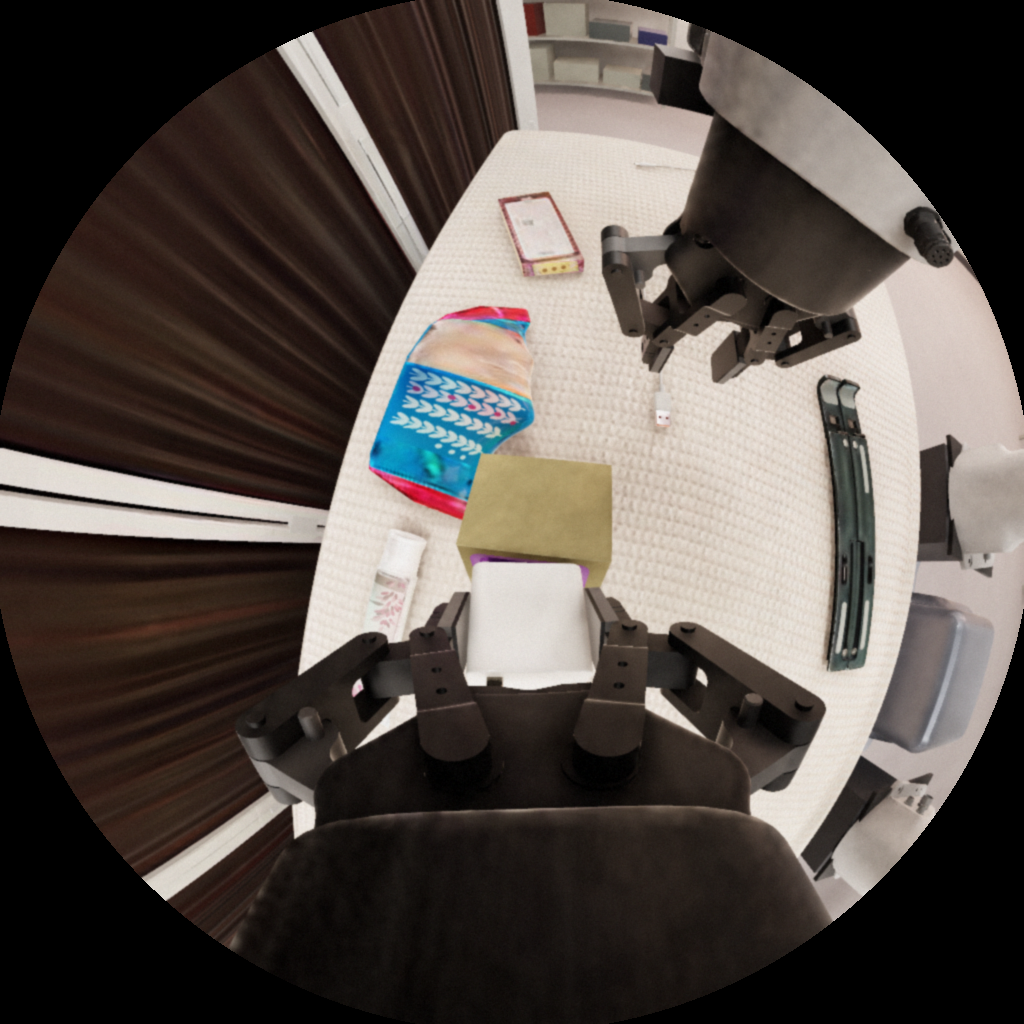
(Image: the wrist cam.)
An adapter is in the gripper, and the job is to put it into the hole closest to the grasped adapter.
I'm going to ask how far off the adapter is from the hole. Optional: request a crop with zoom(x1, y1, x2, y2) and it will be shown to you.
zoom(380, 460, 650, 730)
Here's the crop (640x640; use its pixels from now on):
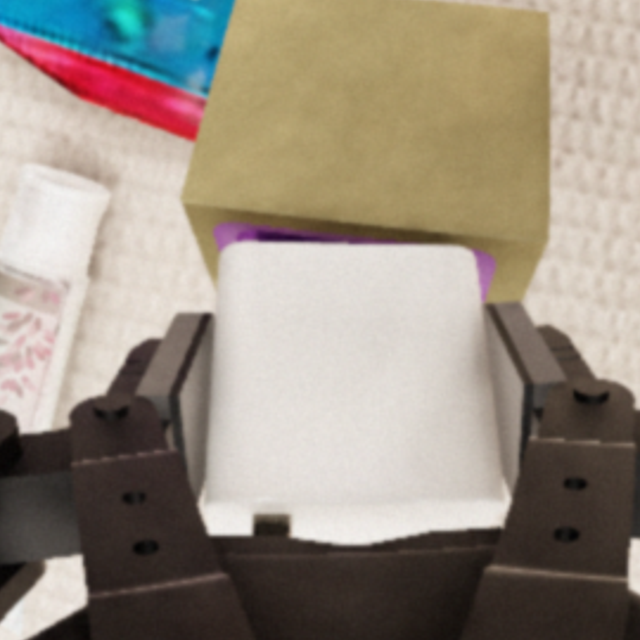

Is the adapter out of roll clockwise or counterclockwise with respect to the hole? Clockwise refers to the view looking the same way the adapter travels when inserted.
Clockwise

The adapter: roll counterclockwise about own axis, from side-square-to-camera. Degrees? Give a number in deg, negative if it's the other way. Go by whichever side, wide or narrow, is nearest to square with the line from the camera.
-6

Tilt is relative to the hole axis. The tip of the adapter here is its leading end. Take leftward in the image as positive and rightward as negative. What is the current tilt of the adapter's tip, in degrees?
9°

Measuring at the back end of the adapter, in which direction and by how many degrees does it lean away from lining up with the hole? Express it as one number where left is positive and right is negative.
-9°

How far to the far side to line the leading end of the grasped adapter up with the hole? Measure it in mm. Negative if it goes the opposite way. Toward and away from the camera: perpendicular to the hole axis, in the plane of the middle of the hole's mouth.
18.7

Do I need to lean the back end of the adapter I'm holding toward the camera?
No.

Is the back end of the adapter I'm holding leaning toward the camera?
Yes.

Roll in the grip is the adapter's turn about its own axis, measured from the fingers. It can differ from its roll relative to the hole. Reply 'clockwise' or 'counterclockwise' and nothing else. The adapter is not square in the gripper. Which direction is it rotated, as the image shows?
clockwise

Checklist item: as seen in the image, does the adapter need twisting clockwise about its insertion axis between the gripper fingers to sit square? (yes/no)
No

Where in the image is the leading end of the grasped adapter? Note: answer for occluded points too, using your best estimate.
(345, 280)

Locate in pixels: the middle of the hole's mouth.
(353, 270)

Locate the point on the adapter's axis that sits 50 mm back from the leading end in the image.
(352, 530)

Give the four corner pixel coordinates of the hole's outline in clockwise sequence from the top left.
(232, 227), (475, 255), (461, 306), (248, 281)

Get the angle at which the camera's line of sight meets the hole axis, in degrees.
66°

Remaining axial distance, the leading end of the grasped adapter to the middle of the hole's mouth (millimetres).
10.7 mm

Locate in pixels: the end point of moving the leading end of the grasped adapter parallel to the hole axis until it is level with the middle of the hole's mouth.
(352, 231)
